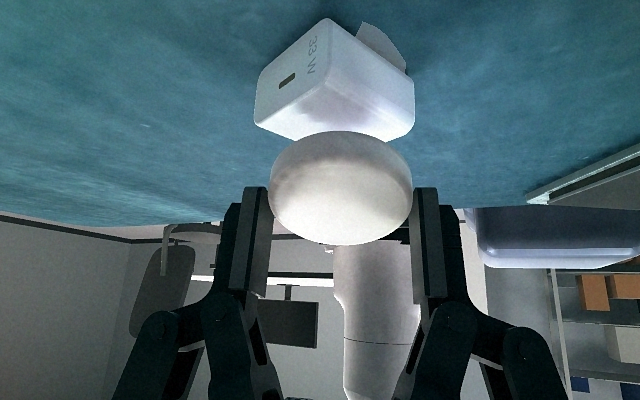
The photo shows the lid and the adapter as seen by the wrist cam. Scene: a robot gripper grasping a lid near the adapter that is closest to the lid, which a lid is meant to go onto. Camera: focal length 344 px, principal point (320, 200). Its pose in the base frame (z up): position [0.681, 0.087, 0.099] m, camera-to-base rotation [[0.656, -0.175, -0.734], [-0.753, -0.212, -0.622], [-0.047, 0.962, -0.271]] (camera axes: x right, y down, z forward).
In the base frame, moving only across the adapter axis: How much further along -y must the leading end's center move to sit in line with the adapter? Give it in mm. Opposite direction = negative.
1
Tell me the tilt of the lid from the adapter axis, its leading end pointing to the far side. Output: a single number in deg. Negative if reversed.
24
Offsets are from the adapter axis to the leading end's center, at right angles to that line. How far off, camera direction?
5 mm too close to the camera.
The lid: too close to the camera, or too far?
Too close
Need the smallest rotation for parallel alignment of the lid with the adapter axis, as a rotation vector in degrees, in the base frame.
[17, -17, 0]
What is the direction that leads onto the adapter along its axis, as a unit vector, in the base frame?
[0.00, 0.00, -1.00]
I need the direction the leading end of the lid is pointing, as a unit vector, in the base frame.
[-0.29, -0.28, -0.92]
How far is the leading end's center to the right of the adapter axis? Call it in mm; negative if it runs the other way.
4
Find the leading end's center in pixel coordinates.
(340, 185)
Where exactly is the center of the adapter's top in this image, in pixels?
(332, 130)
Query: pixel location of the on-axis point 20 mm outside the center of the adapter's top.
(330, 174)
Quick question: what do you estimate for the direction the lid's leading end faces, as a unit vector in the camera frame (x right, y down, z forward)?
[0.07, -0.77, 0.63]
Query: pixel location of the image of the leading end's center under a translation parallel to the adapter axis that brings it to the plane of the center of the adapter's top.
(342, 125)
